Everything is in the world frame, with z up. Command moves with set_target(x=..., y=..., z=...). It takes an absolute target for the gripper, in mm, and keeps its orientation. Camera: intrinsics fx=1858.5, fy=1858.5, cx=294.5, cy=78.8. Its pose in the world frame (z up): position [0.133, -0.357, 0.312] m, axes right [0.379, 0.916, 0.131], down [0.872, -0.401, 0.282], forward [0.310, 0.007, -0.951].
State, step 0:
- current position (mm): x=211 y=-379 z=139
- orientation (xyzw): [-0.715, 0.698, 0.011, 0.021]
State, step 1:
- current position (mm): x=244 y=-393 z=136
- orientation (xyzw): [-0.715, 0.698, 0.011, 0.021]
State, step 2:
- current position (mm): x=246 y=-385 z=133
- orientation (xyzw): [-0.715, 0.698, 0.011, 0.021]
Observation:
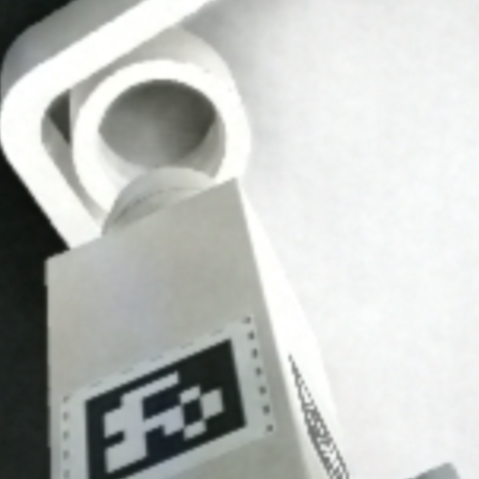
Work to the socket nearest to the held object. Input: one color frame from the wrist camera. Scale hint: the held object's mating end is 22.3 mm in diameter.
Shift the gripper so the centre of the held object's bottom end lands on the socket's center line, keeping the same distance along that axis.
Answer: set_target(x=249, y=-385, z=133)

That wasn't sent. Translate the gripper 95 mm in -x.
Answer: set_target(x=151, y=-385, z=133)
